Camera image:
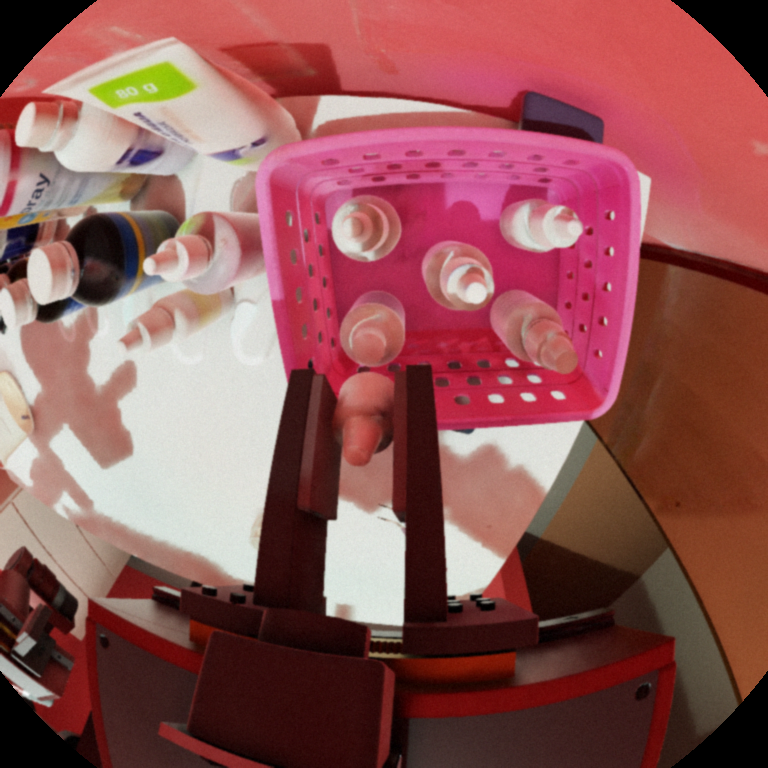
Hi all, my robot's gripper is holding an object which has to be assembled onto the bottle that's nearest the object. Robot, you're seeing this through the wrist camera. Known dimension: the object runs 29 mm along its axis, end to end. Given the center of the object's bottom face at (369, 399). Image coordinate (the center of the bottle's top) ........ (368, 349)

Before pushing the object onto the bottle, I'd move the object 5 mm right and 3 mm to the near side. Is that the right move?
Not yet. That move goes the wrong way. Move the object 5 mm left and 3 mm to the near side. Then slide it straight on.
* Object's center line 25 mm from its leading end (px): (359, 447)
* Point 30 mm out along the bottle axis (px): (358, 381)
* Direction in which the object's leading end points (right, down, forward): [0.08, -0.46, 0.88]
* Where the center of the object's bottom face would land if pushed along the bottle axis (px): (378, 359)
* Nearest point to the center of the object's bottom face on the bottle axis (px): (356, 386)
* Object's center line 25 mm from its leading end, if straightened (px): (360, 446)
